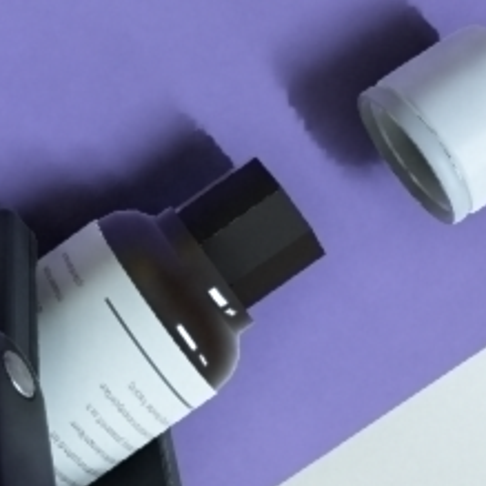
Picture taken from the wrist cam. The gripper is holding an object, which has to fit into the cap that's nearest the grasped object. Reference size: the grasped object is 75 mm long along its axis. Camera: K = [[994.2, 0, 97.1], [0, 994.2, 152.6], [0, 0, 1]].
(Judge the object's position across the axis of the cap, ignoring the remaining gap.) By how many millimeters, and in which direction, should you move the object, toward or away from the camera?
3 mm away from the camera
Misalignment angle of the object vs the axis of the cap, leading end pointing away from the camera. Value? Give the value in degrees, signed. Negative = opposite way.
-1
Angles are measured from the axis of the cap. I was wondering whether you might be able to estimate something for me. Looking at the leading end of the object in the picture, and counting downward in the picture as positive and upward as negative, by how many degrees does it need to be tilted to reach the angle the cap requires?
+2°
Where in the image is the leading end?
[287, 203]
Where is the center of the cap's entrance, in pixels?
[404, 159]
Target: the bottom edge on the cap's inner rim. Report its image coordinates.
[446, 219]
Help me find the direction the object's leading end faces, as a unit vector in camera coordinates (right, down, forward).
[0.81, -0.58, -0.03]
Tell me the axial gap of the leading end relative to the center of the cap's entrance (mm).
17
